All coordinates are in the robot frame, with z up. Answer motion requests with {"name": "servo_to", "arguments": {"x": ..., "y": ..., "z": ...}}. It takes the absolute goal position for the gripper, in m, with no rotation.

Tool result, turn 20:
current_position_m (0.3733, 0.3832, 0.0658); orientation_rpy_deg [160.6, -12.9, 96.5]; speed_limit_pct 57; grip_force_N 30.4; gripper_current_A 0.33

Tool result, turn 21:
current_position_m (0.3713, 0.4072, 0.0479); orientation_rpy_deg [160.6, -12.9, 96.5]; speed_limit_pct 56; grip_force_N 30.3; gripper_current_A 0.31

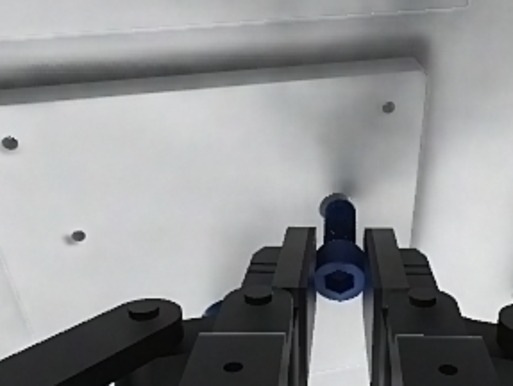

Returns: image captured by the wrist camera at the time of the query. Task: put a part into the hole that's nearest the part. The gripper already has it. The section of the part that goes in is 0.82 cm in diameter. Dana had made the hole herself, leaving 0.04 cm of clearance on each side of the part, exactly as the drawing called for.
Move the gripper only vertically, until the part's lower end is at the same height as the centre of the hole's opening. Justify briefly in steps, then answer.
Now at (0.3713, 0.4072, 0.0479)
Move by (0.0000, 0.0000, -0.0050)
x: 0.3713 + 0.0000 = 0.3713
y: 0.4072 + 0.0000 = 0.4072
z: 0.0479 - 0.0050 = 0.0429
So: {"name": "servo_to", "arguments": {"x": 0.3713, "y": 0.4072, "z": 0.0429}}
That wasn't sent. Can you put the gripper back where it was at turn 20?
{"name": "servo_to", "arguments": {"x": 0.3733, "y": 0.3832, "z": 0.0658}}
